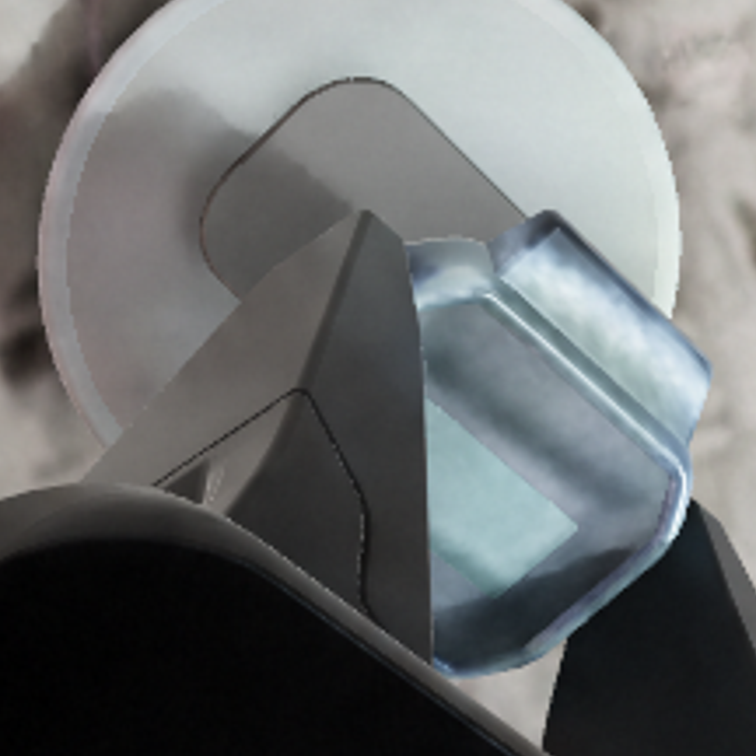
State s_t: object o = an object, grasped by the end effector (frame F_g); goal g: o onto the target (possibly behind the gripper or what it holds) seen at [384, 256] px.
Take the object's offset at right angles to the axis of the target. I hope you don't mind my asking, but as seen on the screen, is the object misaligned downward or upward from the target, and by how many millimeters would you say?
Downward, 12 mm
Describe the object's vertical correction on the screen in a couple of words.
Move it up
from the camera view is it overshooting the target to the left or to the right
to the right
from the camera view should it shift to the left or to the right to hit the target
to the left
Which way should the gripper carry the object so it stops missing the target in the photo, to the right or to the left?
It should carry it to the left.
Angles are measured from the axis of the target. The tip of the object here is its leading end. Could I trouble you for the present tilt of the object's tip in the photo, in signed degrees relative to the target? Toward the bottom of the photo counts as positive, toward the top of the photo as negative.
-22°
